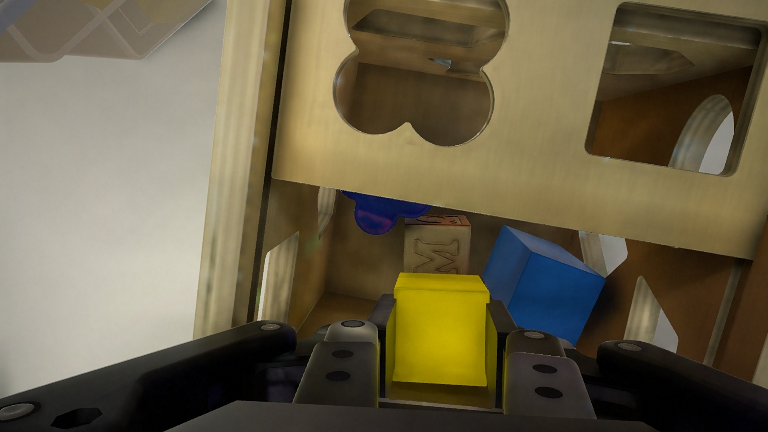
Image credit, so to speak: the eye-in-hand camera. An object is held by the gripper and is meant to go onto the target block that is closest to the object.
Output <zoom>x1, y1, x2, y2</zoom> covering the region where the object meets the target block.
<zoom>360, 180, 590, 410</zoom>
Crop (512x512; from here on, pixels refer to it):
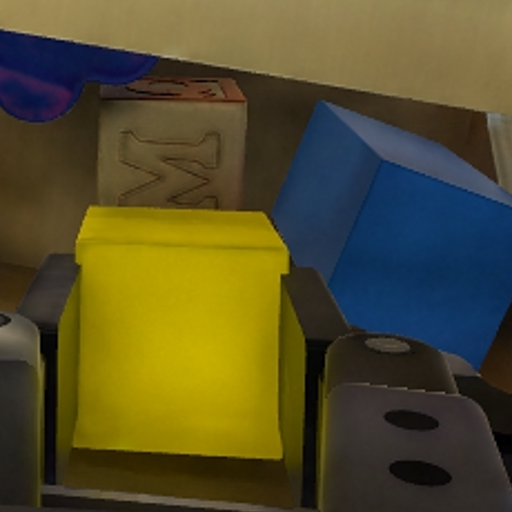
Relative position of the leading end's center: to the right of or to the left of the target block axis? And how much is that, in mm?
left, 2.3 mm
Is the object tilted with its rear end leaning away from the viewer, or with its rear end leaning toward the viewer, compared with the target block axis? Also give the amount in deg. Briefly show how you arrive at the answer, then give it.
Leading end at (173, 295)
20 mm back along its center line: (176, 329)
If it were straight, that would be at (178, 344)
The difference has a component of 14.0 px toward the viewer
At about 6.31 px/mm, that's 14.0 / 6.31 = 2.2 mm
Its rear end leans asin(2.2 / 20) = 6° that way, so its leading end points away from the viewer
So: toward, 6°
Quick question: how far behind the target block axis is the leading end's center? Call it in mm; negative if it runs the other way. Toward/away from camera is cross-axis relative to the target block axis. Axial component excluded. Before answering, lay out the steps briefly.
Leading end at (173, 295), target block at (170, 172)
Gap along the axis ≈ 34.7 mm
Pushed straight on, it lands at (166, 233)
Its miss has a component of 60.1 px away from the viewer
Scale that way ≈ 4.76 px/mm
Offset = 60.1 / 4.76 = 12.6 mm
So: +12.6
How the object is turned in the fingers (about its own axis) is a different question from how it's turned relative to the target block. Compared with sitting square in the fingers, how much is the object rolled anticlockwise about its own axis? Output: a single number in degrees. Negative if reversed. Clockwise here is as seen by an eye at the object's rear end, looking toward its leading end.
0
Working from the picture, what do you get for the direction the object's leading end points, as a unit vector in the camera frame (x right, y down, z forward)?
[0.10, -0.04, 0.99]
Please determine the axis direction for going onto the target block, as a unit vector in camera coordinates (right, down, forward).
[0.08, -0.15, 0.99]
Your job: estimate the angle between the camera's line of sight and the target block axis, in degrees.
14°
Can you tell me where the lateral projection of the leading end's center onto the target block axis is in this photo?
(178, 223)
